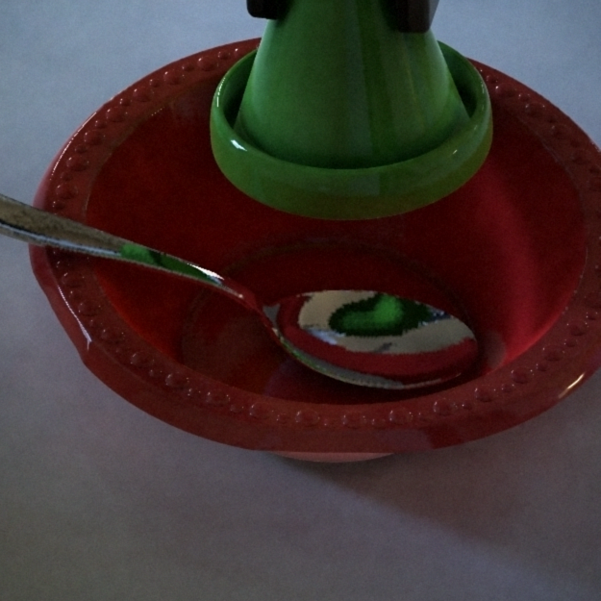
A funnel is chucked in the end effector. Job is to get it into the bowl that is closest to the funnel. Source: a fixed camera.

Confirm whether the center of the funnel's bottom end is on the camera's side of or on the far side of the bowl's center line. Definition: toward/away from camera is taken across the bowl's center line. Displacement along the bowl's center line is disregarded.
far side

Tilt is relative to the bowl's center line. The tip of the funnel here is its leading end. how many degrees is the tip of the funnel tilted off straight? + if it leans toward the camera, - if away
+5°

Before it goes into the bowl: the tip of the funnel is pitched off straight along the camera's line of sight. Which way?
Toward the lens

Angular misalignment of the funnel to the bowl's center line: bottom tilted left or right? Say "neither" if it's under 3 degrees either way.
right

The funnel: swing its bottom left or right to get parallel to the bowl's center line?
left

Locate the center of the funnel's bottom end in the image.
(351, 138)

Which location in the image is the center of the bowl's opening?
(336, 214)

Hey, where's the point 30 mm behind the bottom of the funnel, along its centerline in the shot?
(347, 36)

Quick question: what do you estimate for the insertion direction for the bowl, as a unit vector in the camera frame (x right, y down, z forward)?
[-0.03, 0.71, 0.71]

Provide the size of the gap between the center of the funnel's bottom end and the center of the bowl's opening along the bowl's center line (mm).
6.0 mm

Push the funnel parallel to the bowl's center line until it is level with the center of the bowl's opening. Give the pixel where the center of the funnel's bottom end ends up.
(350, 156)

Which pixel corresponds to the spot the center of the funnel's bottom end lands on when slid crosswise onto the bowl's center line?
(337, 196)

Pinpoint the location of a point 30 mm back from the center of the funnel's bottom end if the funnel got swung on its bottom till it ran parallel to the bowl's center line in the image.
(357, 43)
